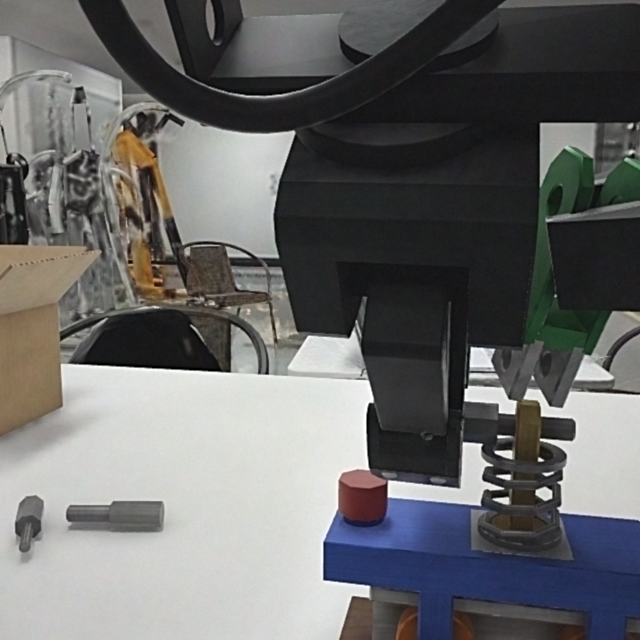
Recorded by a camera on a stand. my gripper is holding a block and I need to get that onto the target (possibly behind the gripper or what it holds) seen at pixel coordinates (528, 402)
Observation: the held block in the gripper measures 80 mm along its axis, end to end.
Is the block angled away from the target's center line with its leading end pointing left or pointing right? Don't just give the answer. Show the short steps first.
Leading end at [524, 384]
50 mm back along its center line: [575, 251]
If it were straight, that would be at [533, 239]
The difference has a component of 42.0 px right
At about 3.24 px/mm, that's 42.0 / 3.24 = 13.0 mm
Its top leans asin(13.0 / 50) = 15° that way, so its leading end points left
=> left

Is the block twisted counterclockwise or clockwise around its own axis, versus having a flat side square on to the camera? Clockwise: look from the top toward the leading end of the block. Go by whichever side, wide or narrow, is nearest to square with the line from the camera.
counterclockwise

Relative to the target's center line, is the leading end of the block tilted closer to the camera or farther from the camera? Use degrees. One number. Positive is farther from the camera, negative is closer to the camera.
13

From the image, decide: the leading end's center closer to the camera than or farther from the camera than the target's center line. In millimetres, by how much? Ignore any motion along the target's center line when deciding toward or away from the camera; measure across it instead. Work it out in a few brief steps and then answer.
Leading end at [524, 384], target at [528, 402]
Gap along the axis ≈ 7.1 mm
Pushed straight on, it lands at [523, 404]
Its miss has a component of 2.7 px closer to the camera
Scale that way ≈ 0.75 px/mm
Offset = 2.7 / 0.75 = 3.6 mm
=> 3.6 mm closer

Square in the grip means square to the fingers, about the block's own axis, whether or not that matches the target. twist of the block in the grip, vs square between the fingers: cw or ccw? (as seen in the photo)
ccw

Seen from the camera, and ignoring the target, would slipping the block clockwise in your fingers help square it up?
Yes
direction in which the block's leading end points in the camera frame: [-0.19, 0.88, 0.43]
